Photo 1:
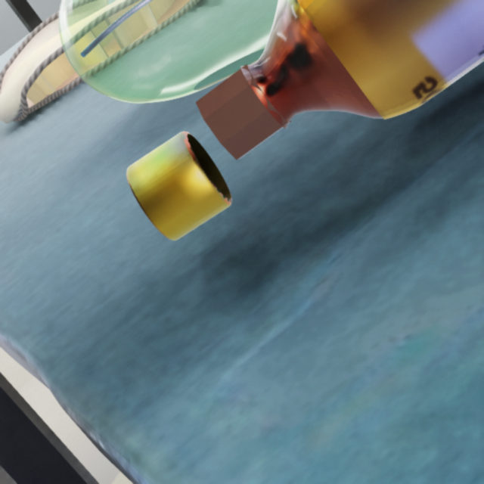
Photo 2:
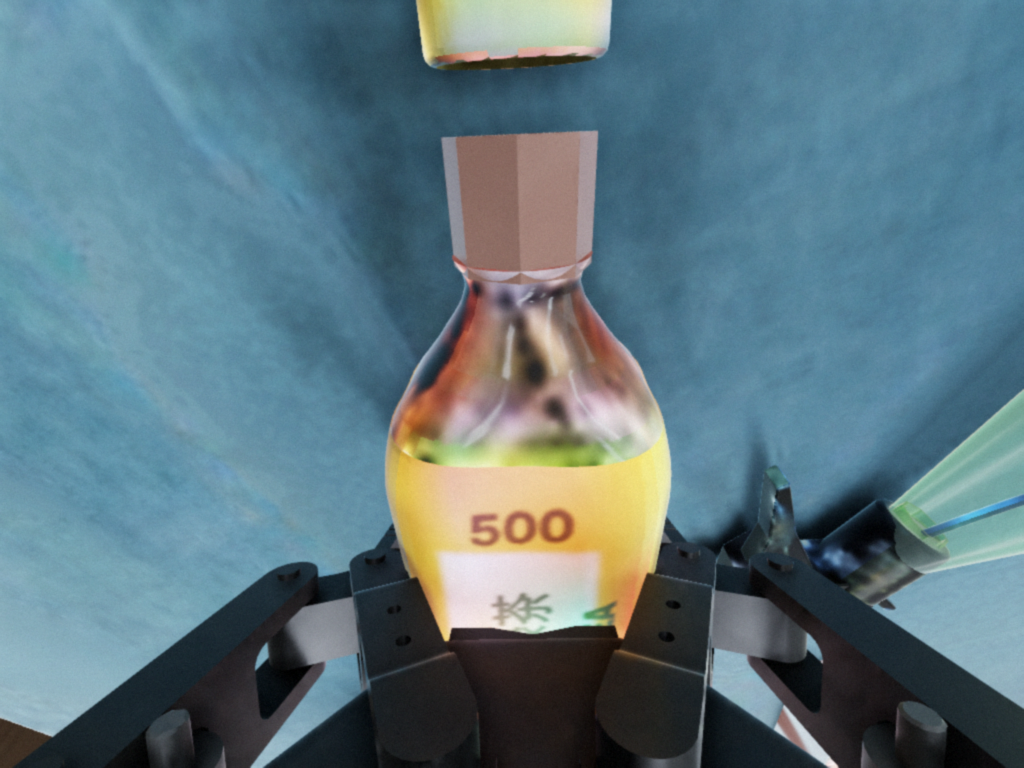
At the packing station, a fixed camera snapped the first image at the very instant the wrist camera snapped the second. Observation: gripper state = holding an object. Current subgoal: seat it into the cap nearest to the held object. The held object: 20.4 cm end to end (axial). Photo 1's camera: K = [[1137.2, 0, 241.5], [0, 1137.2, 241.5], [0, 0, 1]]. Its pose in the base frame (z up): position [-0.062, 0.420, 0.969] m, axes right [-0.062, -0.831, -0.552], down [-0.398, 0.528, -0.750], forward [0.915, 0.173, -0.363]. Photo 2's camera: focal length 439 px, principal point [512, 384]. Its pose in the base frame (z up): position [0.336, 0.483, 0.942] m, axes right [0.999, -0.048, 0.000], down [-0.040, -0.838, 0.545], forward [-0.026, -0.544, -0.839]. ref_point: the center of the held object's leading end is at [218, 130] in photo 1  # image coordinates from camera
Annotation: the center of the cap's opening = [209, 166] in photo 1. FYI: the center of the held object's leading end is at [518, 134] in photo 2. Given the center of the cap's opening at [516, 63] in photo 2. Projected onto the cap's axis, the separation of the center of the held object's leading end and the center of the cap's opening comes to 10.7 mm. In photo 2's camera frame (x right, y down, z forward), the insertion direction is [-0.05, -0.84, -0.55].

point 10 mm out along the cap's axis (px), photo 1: [231, 152]
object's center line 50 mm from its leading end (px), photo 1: [329, 48]
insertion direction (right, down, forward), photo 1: [-0.83, 0.53, 0.17]
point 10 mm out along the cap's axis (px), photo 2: [518, 126]
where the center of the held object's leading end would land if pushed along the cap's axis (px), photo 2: [516, 59]
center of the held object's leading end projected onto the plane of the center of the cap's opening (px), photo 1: [194, 146]

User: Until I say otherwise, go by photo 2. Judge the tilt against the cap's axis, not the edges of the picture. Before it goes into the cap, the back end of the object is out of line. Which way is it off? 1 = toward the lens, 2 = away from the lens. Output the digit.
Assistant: 1

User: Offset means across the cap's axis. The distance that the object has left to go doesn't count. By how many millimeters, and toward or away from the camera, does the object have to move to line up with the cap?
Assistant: 9.6 mm away from the camera.

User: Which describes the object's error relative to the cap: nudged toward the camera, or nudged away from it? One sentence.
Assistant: It's nudged toward the camera.

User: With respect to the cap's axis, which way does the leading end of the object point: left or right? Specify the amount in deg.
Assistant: right, 1 degree
